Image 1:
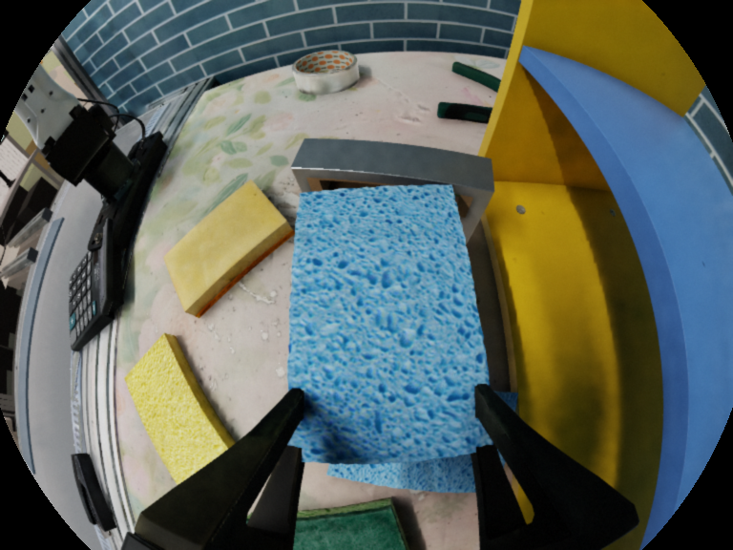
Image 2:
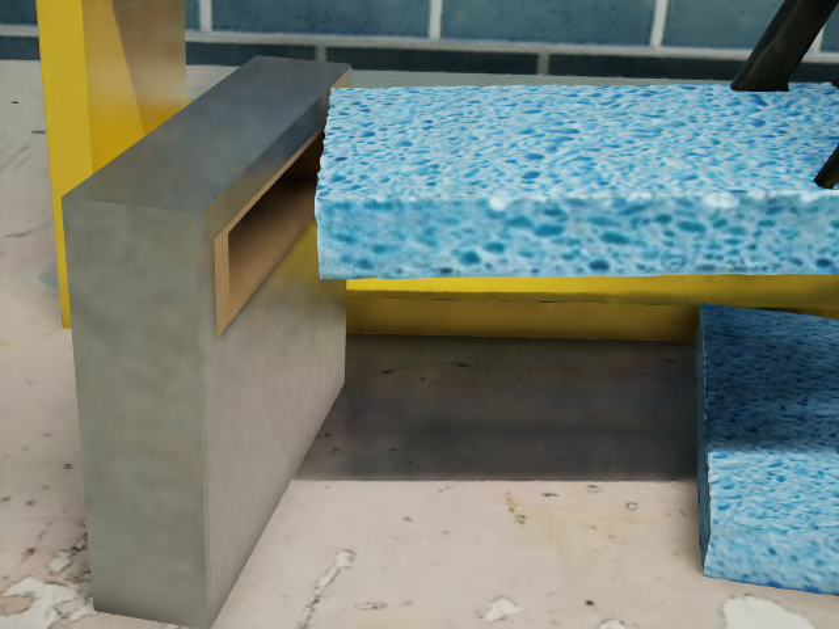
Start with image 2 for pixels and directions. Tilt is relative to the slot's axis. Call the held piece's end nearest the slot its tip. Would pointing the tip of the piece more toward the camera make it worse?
Yes

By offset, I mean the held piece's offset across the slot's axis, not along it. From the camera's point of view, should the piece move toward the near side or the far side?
Toward the far side.

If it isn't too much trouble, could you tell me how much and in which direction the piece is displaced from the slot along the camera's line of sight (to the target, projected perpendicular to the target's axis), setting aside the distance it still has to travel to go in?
7.9 mm toward the camera

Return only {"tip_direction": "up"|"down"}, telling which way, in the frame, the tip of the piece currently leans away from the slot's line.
{"tip_direction": "down"}

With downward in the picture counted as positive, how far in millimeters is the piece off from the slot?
-7.7 mm
